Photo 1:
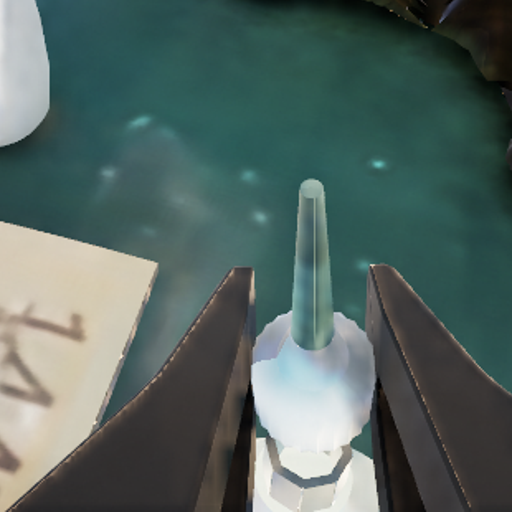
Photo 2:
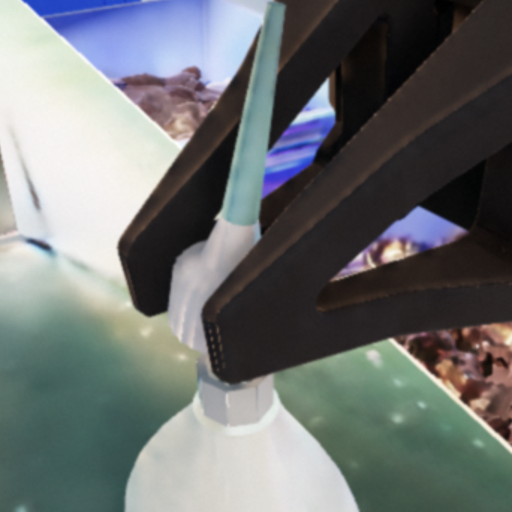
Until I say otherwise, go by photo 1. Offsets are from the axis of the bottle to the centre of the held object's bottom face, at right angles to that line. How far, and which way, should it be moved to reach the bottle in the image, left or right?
1 mm right
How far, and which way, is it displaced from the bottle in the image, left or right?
1 mm left
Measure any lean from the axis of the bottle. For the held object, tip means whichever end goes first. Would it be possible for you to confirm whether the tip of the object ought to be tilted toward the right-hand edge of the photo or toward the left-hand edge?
It ought to be tilted toward the left-hand edge.
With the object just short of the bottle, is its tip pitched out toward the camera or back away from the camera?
Back away from the camera
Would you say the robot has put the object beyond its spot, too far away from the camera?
Yes
